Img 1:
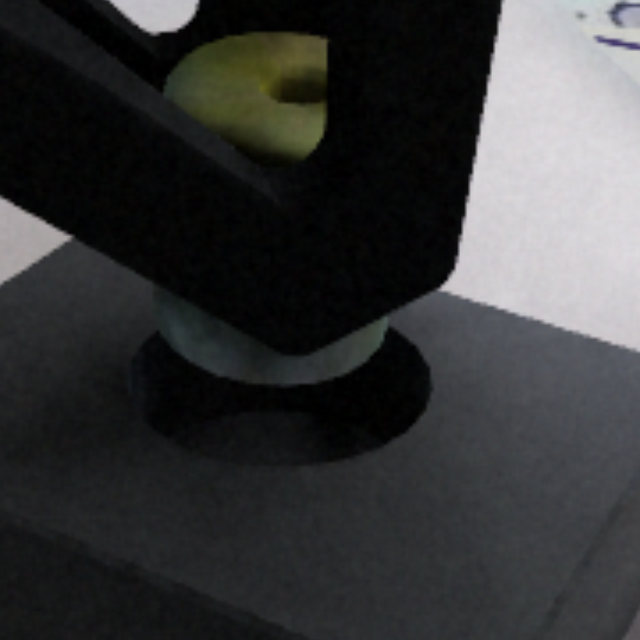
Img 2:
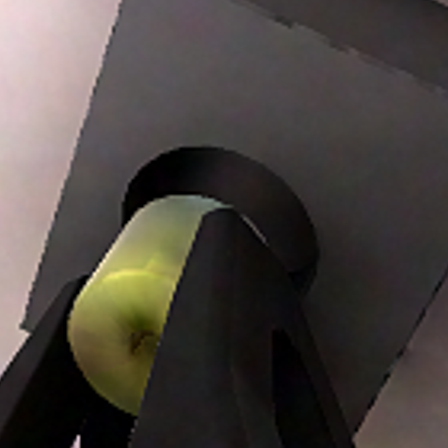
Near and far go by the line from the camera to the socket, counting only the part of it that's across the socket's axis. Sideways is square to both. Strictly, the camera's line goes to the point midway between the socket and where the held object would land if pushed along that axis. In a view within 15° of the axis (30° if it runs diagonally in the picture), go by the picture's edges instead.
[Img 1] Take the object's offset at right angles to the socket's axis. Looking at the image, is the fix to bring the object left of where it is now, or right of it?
The fix is to bring it right.
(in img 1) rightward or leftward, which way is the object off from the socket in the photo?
leftward
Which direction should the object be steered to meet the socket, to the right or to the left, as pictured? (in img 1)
It should be steered to the right.
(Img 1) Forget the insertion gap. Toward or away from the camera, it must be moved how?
Toward the camera
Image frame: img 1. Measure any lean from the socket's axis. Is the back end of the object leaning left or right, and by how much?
Right, 5°
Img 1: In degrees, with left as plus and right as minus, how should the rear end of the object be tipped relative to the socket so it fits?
+5°
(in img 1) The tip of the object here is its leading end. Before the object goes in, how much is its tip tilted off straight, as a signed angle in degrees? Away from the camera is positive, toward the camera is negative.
+5°
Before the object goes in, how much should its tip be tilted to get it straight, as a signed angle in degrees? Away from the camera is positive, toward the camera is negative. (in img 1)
-5°
